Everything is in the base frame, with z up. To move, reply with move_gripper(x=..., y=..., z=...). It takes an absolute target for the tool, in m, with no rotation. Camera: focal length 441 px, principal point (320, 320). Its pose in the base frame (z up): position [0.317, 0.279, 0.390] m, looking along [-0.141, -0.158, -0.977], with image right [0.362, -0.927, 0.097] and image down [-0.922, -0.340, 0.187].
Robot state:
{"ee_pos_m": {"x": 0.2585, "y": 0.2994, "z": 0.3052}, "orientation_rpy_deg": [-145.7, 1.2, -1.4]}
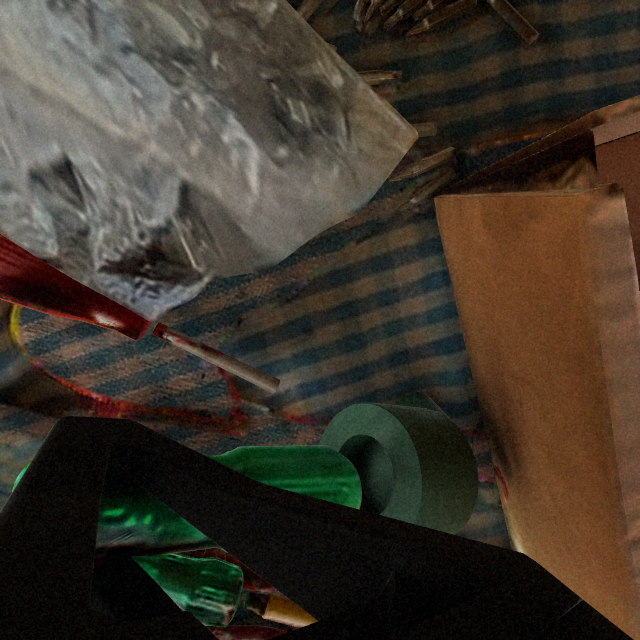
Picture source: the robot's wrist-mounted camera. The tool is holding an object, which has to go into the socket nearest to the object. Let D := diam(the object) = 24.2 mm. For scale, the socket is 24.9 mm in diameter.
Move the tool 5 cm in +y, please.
move_gripper(x=0.2585, y=0.3494, z=0.3052)
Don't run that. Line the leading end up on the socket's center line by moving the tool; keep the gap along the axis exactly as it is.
move_gripper(x=0.2582, y=0.3025, z=0.3002)
